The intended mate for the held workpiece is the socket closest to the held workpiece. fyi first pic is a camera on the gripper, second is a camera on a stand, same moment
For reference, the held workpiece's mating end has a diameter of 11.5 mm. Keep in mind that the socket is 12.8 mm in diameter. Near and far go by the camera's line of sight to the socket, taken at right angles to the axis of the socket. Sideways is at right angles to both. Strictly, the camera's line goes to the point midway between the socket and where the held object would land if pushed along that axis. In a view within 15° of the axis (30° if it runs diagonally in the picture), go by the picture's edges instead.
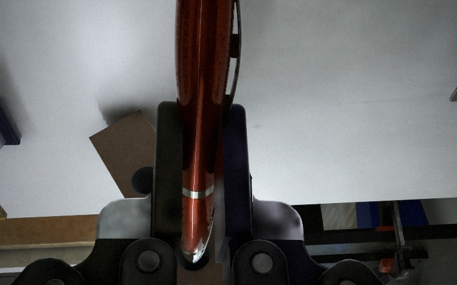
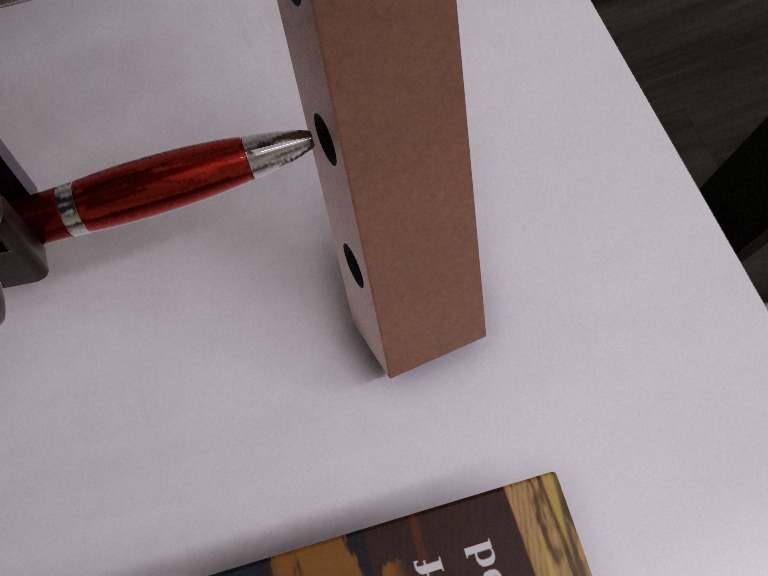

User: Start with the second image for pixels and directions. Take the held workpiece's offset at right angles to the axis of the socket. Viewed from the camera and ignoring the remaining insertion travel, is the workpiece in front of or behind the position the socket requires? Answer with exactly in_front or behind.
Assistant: in_front
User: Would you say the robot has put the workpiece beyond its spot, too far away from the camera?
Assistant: No
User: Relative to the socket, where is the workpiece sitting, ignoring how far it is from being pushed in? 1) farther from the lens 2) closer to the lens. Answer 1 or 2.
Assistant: 2
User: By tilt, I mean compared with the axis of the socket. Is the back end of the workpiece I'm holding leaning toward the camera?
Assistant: No.
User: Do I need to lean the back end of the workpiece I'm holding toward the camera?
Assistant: Yes.
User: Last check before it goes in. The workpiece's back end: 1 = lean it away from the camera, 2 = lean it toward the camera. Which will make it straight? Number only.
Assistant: 2
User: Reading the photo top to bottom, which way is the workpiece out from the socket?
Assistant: Toward the top
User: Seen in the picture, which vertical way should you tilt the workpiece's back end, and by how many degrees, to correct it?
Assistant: Down, 3°
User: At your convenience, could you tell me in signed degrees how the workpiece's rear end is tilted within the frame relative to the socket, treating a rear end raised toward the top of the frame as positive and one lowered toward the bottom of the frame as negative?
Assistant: +3°
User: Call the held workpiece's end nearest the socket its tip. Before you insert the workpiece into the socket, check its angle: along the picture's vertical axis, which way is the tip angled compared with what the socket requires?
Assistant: Down
